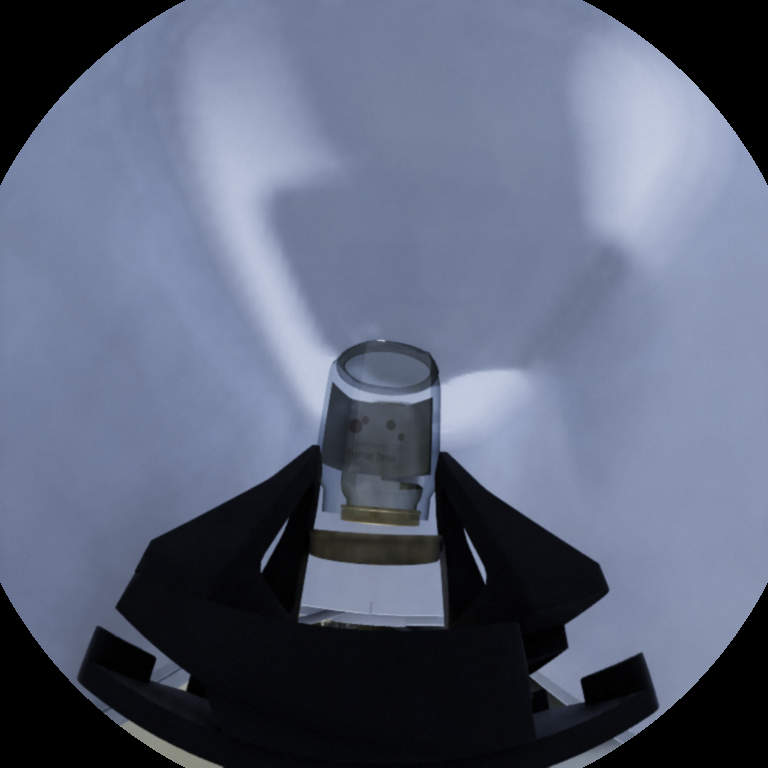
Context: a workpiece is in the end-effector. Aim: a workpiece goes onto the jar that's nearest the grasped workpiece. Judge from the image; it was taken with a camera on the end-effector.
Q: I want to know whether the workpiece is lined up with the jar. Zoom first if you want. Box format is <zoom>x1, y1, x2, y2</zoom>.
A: <zoom>270, 430, 500, 660</zoom>
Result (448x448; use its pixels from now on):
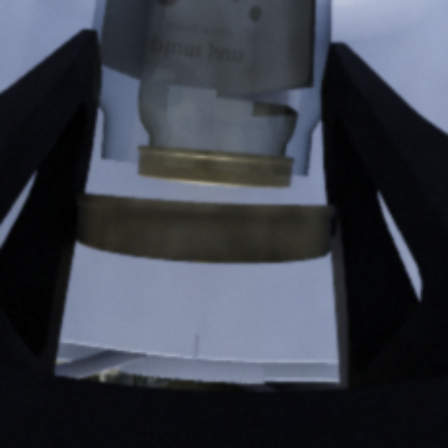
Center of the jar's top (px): (204, 170)
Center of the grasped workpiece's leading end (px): (205, 203)
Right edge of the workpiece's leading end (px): (332, 205)
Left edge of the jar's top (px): (101, 158)
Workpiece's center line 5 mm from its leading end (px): (204, 229)
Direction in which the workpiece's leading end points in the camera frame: [0.04, -0.87, 0.49]
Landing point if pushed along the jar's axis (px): (208, 170)
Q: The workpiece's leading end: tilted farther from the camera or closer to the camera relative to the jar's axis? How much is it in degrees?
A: 3.8 deg farther
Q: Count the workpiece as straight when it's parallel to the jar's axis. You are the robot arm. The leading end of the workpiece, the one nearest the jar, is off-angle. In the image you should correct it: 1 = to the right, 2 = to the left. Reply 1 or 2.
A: 1
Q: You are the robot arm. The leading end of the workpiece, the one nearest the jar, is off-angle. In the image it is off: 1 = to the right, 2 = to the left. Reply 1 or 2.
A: 2
